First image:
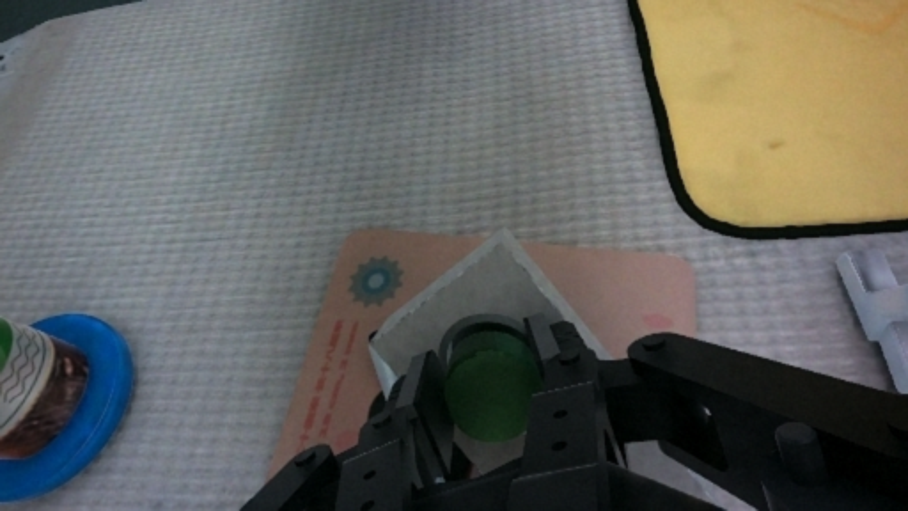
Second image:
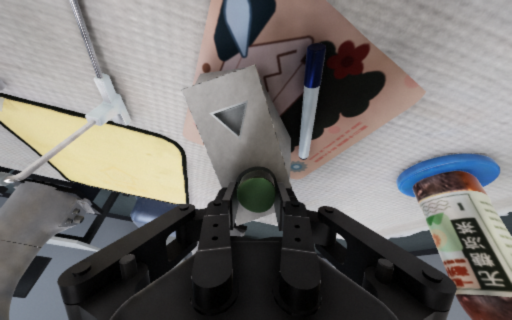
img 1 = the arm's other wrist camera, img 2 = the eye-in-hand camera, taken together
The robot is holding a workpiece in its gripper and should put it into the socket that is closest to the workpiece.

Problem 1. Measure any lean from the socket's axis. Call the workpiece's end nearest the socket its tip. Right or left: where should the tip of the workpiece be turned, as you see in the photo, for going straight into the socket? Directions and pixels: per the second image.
left
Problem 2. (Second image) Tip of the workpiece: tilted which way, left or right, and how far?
5.7° to the right
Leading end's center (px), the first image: (491, 373)
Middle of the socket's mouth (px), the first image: (491, 364)
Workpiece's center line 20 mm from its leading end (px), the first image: (493, 401)
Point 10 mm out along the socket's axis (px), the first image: (489, 378)
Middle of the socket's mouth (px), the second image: (256, 186)
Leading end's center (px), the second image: (257, 186)
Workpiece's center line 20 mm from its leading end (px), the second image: (257, 196)
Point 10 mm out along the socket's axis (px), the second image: (257, 191)
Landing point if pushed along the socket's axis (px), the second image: (257, 184)
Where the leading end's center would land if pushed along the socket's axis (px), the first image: (492, 369)
